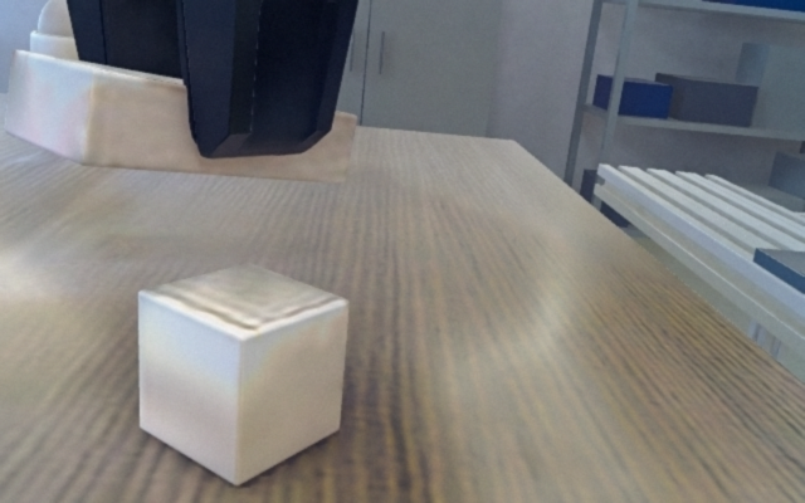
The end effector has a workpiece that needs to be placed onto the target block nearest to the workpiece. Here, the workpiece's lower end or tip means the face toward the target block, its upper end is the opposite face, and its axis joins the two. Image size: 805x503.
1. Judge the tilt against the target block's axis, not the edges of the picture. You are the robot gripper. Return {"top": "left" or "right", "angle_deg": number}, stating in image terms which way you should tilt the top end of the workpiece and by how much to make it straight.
{"top": "left", "angle_deg": 7}
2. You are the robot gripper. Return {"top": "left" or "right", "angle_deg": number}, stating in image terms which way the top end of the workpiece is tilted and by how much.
{"top": "right", "angle_deg": 7}
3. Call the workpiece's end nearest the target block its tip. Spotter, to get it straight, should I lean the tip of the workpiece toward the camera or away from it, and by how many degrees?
Away from the camera, 5°
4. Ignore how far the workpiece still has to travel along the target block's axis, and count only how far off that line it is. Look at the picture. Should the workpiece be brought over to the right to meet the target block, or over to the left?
right
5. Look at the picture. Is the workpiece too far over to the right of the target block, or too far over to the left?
left
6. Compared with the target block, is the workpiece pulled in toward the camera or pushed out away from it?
Pushed out
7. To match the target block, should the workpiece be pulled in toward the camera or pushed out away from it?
Pulled in
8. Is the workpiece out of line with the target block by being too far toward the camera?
No
